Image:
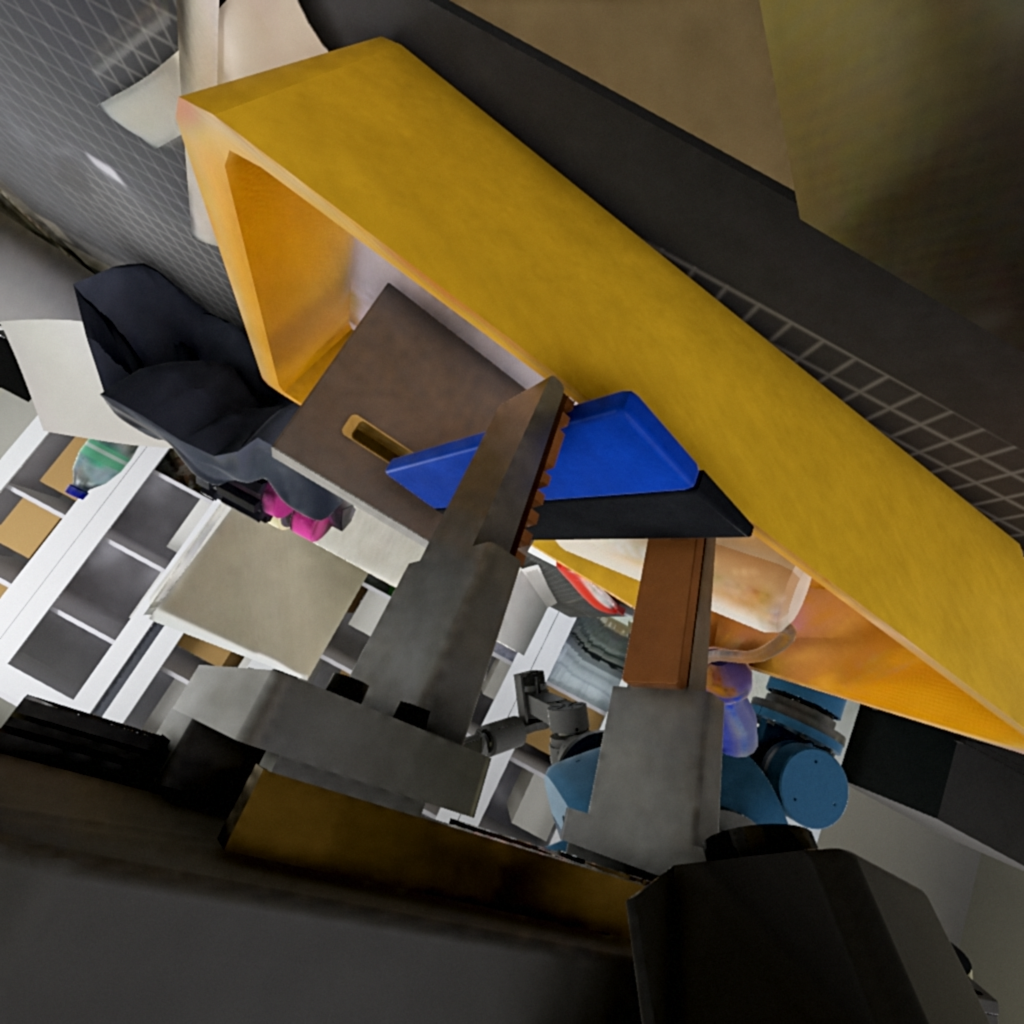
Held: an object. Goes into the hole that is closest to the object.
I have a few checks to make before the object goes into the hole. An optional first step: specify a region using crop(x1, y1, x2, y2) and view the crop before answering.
crop(240, 270, 820, 850)
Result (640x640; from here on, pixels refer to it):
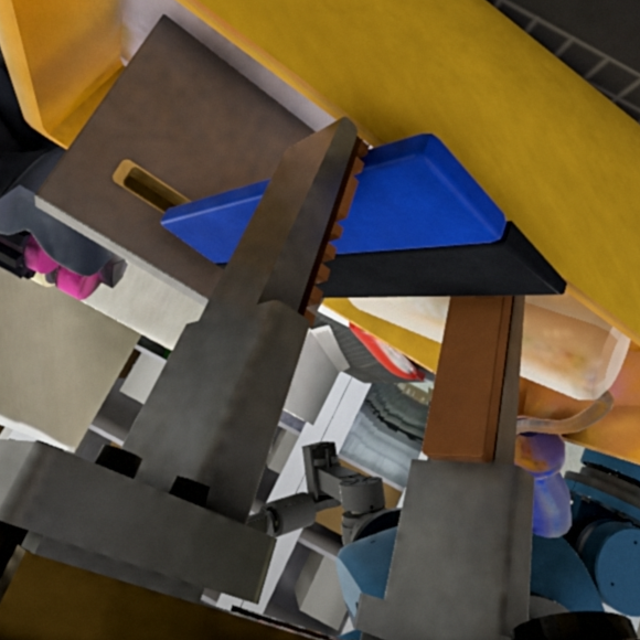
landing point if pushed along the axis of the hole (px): (212, 261)
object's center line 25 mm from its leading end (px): (268, 255)

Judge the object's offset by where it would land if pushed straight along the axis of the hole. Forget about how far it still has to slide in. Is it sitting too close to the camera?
No

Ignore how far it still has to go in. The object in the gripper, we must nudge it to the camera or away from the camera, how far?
To the camera, 1.6 mm.
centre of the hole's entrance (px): (194, 218)
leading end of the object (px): (221, 259)
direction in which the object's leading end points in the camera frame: [-0.62, 0.04, 0.78]
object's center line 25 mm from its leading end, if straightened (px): (248, 255)
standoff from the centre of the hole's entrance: 10.6 mm

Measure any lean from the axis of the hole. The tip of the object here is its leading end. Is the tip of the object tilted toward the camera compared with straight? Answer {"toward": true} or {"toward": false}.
{"toward": true}

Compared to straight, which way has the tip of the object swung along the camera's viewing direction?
Toward the camera
